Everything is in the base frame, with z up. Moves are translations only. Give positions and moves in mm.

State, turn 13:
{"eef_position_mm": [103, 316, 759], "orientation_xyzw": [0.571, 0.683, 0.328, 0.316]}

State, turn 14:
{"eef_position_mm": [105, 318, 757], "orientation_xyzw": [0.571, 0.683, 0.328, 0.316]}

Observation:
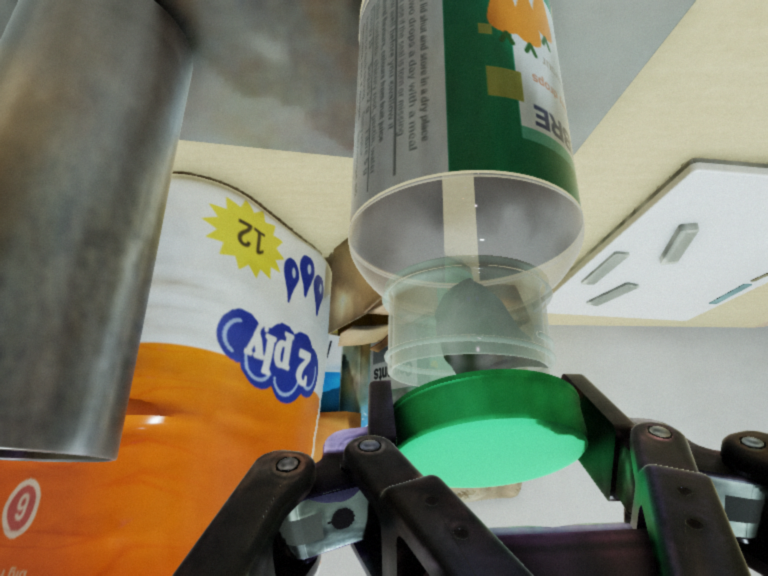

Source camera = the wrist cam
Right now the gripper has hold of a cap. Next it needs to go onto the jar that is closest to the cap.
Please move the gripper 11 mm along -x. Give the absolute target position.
[94, 318, 757]
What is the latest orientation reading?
[0.571, 0.683, 0.328, 0.316]
